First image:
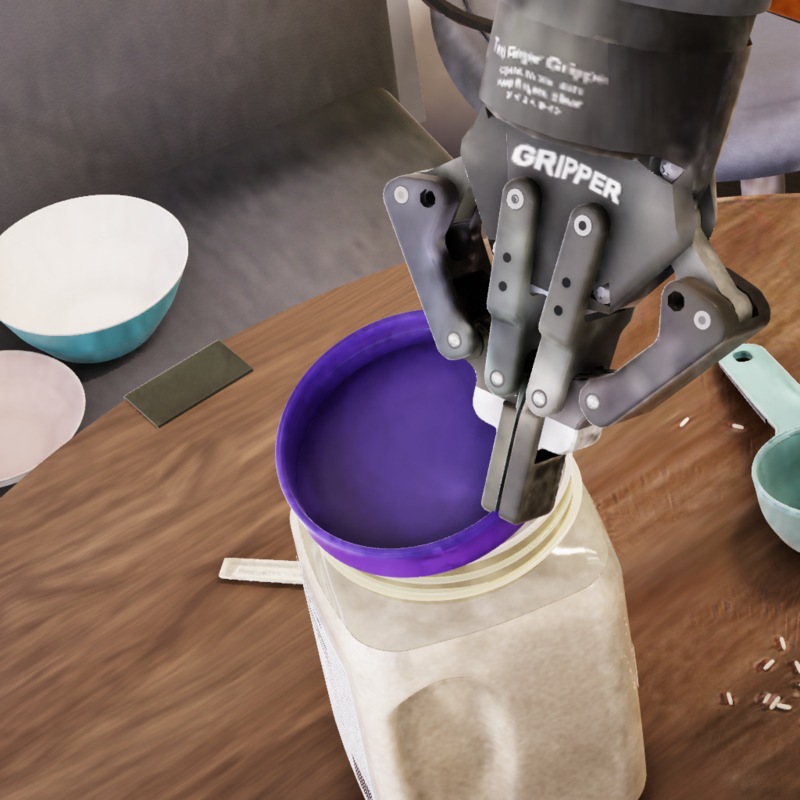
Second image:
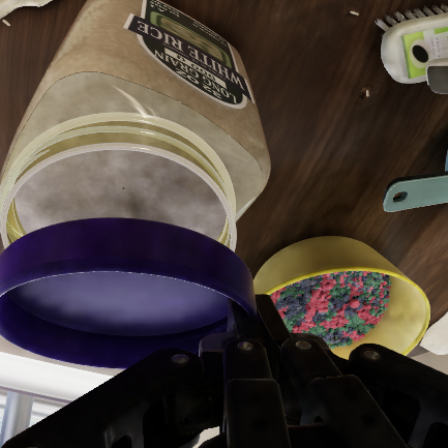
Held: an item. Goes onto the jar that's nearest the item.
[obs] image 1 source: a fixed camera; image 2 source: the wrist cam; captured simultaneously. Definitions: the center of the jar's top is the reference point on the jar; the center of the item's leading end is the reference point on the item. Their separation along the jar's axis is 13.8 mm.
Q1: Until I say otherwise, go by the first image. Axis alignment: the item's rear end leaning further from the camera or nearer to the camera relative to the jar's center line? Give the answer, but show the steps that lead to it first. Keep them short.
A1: If it were straight, the item would be seen about 46° from end-on
It's seen about 37° from end-on
Its rear end leans 46 - 37 = 9° nearer to the camera, so its leading end points further from the camera
=> nearer
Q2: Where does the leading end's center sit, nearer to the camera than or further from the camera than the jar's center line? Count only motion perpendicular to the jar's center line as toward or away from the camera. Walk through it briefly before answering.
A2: The first image: leading end at [425, 455], jar at [439, 467]
The second image: leading end at [123, 288], jar at [116, 245]
Let g be the gap along the axis, d the offset away from the first image's camera, and s the offset to the right in the first image
s ≈ -3.7 mm
In the first image it looks 4.4 mm out along the axis: 0.72 g + 0.7 d = 4.4
In the second image it looks 15.1 mm out along the axis: 0.71 g - 0.4 d - 0.58 s = 15.1
Solving: g = 13.8 mm, d = -7.9 mm
=> nearer
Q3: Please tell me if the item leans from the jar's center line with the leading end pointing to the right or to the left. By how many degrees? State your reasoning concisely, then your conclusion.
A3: Leading end at [425, 455]
10 mm back along its center line: [417, 439]
If it were straight, that would be at [422, 433]
The difference has a component of 5.5 px to the left
At about 3.1 px/mm, that's 5.5 / 3.1 = 1.8 mm
Its rear end leans asin(1.8 / 10) = 10° that way, so its leading end points to the right
=> 10° right
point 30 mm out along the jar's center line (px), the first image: [428, 401]
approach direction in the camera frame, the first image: [0.14, 0.72, 0.68]
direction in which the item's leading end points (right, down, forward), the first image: [0.29, 0.55, 0.78]
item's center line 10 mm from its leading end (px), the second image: [122, 313]
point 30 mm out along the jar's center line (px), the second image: [109, 310]
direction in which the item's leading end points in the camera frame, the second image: [0.00, -0.92, 0.40]
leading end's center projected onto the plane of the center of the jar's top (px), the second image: [126, 260]
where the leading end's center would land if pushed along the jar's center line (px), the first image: [431, 485]
